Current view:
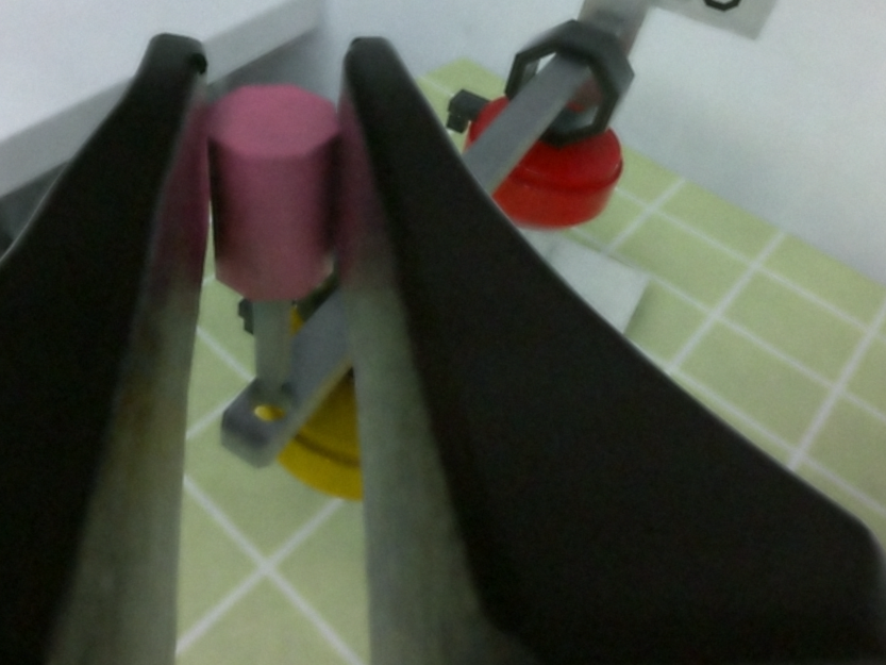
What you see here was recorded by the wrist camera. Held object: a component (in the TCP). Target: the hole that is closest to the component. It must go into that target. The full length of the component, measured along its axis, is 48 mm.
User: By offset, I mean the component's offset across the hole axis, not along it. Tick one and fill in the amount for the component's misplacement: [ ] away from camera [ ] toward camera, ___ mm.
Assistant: Away from camera, 0.7 mm
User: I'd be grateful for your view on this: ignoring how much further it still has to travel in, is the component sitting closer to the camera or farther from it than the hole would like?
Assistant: farther
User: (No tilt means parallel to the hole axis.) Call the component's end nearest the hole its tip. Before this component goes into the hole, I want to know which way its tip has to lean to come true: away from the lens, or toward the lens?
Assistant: Away from the lens
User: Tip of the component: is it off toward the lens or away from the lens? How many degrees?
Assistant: Toward the lens, 3°
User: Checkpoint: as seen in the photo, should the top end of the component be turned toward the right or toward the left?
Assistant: right
